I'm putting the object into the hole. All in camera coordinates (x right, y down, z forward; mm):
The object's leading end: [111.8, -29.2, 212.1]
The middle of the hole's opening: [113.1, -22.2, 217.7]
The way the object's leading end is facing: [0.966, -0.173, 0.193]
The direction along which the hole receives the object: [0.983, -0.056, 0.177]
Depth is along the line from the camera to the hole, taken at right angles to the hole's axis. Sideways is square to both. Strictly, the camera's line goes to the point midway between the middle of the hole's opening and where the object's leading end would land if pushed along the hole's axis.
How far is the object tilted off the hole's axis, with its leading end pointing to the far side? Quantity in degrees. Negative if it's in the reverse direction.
2

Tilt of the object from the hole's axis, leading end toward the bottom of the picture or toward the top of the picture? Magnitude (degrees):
7 deg up

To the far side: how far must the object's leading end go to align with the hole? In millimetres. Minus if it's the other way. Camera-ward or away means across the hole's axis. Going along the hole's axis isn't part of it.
4.6

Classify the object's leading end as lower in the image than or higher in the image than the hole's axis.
Higher
